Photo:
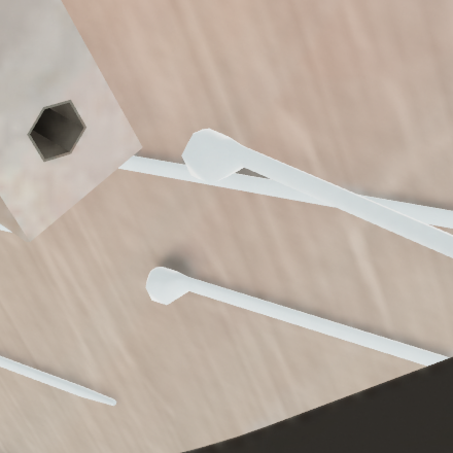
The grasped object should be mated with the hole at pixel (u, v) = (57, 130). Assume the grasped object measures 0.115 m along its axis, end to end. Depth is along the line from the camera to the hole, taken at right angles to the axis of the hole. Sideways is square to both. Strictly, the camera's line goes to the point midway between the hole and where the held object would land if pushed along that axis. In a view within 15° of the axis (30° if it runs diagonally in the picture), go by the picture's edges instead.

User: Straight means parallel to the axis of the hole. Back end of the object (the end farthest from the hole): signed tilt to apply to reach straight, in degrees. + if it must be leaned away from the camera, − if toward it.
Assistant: -7°

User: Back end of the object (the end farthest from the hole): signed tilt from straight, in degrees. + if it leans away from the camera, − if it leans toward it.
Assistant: 7°

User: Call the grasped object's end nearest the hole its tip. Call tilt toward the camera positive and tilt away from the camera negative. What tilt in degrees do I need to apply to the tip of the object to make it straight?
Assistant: -7°

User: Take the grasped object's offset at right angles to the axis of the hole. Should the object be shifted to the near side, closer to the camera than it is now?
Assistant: Yes

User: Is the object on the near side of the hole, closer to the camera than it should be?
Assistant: No

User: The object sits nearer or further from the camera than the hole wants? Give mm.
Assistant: Further, 9.6 mm.

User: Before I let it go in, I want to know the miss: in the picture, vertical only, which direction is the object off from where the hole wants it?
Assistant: Up

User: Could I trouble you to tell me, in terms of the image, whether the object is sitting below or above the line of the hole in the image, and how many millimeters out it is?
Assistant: Above, 4.6 mm

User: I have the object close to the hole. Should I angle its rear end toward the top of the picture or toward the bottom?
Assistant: Bottom

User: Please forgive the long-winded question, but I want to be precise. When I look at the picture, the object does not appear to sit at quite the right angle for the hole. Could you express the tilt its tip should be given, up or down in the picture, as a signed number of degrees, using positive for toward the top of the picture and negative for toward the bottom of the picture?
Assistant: +3°
